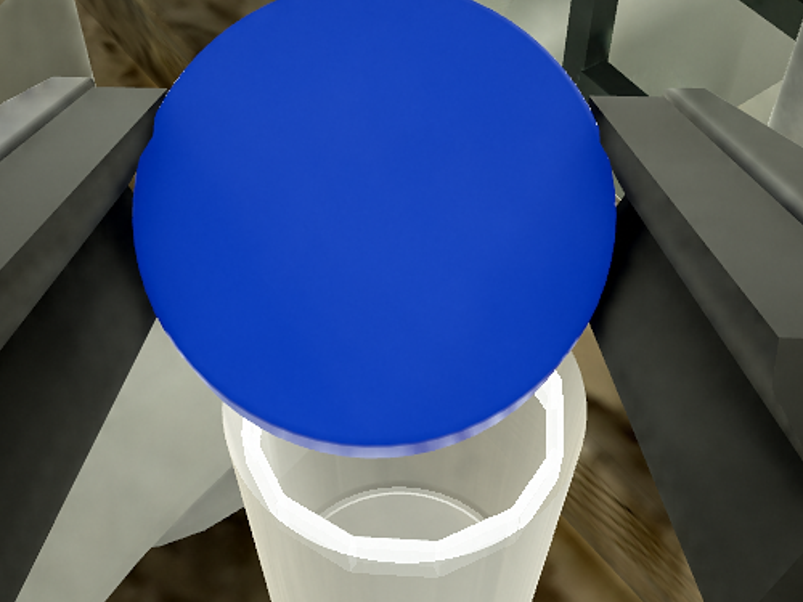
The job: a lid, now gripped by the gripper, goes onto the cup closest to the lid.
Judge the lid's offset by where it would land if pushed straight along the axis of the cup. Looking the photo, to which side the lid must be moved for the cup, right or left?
Right

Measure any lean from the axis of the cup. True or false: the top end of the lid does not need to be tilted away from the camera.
False

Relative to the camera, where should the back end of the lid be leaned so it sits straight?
Away from the camera

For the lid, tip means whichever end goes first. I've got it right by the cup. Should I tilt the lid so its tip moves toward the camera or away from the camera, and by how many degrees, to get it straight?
Tip toward the camera, 26°
